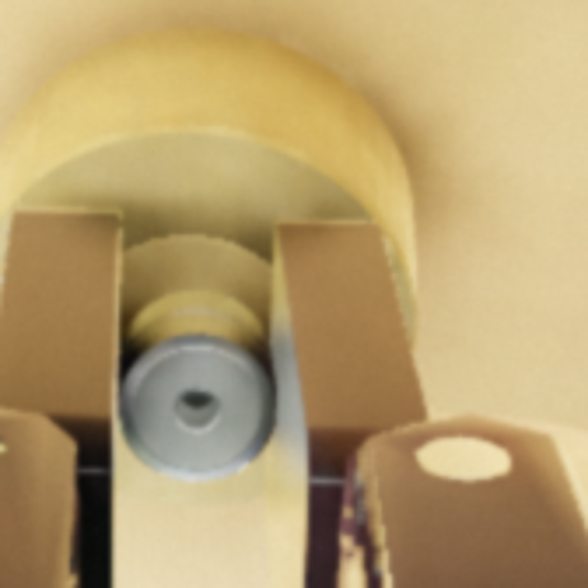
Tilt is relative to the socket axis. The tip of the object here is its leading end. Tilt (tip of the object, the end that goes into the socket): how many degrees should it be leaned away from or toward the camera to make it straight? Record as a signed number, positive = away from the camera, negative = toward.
-17°
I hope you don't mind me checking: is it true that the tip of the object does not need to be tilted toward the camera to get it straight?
No
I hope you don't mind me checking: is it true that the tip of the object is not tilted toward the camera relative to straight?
Yes
